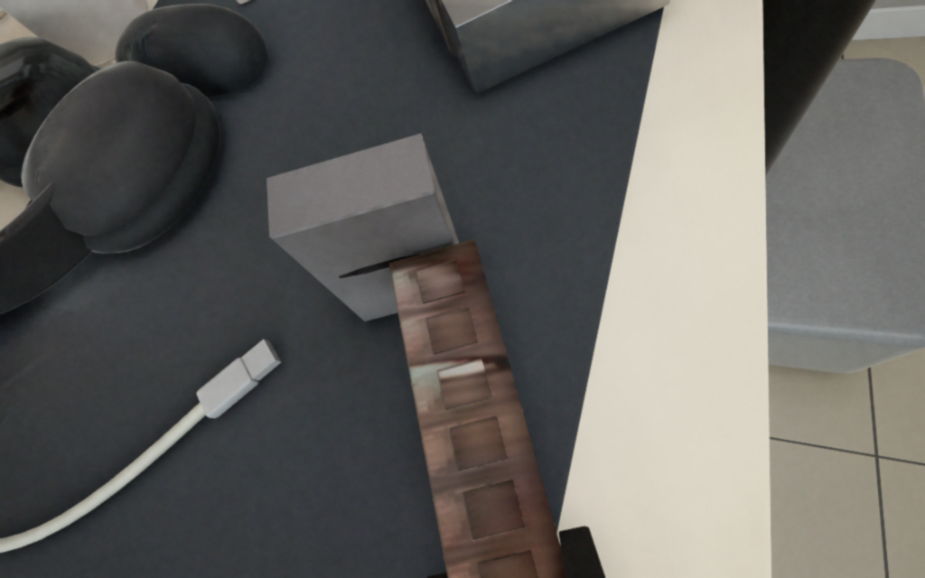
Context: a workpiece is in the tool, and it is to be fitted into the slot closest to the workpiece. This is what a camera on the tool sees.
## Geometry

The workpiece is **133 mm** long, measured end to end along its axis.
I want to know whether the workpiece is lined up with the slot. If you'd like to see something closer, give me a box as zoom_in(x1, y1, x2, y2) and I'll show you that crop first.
zoom_in(140, 28, 690, 578)
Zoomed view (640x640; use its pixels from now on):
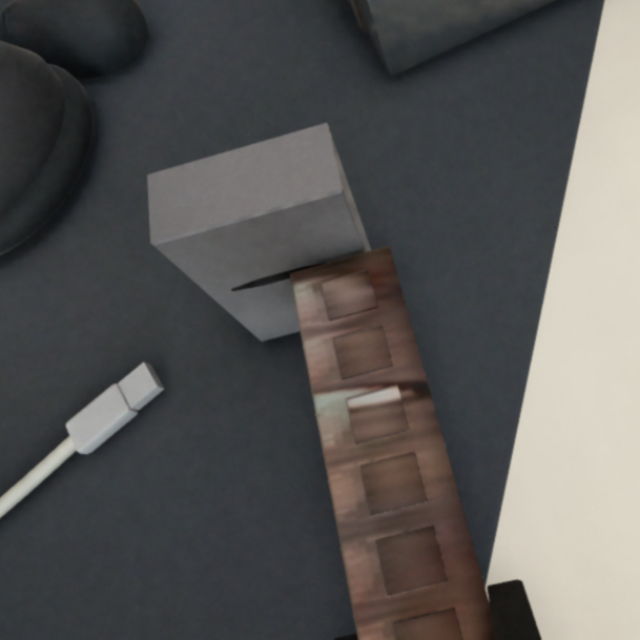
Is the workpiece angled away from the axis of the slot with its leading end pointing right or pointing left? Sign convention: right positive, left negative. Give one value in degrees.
-1
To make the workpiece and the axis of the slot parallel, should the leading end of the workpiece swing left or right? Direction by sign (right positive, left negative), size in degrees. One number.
1
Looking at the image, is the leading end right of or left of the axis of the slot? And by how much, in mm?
right, 16.5 mm
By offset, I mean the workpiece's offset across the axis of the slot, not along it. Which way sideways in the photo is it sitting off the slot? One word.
right
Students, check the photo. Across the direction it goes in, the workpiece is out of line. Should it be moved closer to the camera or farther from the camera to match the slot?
Farther
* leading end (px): [339, 260]
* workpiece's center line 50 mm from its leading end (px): [382, 445]
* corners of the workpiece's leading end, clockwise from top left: [289, 273], [389, 244], [389, 247], [290, 275]
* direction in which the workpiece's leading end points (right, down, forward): [-0.23, -0.89, 0.39]
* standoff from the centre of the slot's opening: 1.7 mm
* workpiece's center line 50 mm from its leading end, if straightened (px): [379, 445]
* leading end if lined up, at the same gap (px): [281, 282]
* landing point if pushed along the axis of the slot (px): [338, 254]
